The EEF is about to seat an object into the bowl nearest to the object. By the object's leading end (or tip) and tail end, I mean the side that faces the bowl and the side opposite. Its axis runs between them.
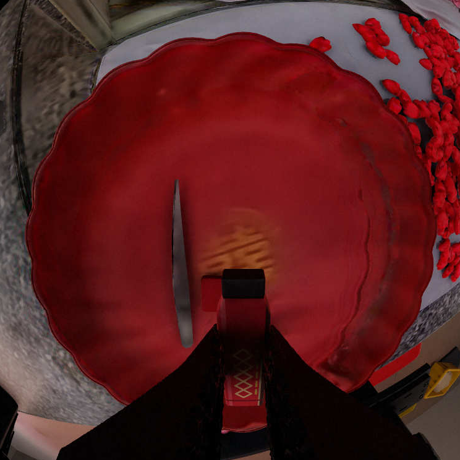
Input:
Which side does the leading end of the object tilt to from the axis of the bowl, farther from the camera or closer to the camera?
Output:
closer

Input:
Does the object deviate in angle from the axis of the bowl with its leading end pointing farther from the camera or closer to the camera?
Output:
closer

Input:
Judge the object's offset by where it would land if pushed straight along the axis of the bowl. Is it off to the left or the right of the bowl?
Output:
left

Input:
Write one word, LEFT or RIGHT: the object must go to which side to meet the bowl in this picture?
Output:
RIGHT

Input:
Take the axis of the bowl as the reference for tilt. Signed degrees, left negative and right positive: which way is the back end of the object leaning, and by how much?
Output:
-6°

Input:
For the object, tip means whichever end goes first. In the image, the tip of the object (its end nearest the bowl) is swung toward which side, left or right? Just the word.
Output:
right

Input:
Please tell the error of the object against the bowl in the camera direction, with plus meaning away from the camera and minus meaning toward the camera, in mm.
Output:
+12.1 mm
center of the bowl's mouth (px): [245, 297]
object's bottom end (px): [243, 347]
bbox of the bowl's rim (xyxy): [32, 41, 431, 429]
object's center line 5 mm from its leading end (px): [243, 355]
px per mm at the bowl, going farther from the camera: 1.8
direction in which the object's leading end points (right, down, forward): [-0.02, -0.30, 0.95]
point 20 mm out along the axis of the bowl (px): [251, 320]
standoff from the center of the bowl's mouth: 21.6 mm
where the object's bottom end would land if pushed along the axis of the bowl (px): [239, 319]
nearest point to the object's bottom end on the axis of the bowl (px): [251, 322]
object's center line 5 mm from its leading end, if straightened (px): [245, 354]
